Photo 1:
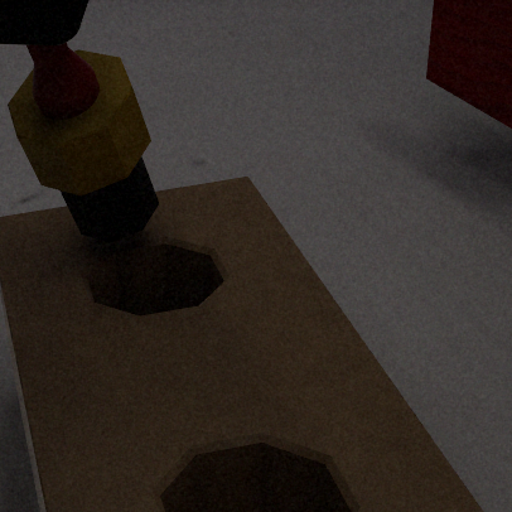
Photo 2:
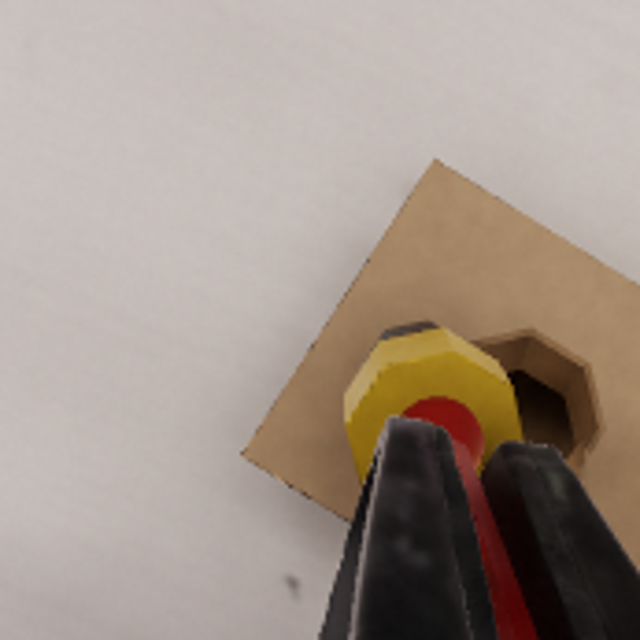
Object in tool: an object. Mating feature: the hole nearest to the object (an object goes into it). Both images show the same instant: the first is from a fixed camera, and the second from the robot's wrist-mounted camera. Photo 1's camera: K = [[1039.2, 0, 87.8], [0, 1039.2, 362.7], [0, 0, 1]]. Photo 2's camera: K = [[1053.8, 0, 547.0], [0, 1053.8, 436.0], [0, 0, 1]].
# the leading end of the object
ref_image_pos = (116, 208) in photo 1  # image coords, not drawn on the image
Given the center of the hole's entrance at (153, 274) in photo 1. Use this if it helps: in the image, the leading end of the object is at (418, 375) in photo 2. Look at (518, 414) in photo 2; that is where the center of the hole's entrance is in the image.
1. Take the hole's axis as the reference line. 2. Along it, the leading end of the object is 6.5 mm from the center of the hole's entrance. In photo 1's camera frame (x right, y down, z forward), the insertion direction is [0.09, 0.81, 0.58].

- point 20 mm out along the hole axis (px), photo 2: (523, 400)
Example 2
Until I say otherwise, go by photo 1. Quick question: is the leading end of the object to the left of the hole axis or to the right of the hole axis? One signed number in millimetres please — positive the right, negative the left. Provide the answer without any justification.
-6
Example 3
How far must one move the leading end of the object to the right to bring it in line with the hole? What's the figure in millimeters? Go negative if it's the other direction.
6
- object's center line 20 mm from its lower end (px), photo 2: (430, 414)
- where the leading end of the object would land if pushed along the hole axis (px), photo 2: (420, 380)
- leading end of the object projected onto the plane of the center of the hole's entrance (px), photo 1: (118, 237)
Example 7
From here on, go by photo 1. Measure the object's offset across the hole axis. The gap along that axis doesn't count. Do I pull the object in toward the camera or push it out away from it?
Pull it in toward the camera, 15 mm.
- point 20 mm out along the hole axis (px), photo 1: (147, 175)
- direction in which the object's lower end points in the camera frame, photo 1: [0.29, 0.51, 0.81]
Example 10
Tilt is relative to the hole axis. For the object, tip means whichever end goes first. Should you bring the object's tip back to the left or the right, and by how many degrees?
The left, 12°
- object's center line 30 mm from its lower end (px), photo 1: (68, 95)
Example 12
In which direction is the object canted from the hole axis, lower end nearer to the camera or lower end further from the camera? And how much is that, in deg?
further, 21 degrees
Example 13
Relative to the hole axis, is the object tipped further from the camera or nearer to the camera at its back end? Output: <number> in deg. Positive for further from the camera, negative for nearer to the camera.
-21
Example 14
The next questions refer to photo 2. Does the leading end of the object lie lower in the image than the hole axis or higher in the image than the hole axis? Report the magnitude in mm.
higher, 5 mm
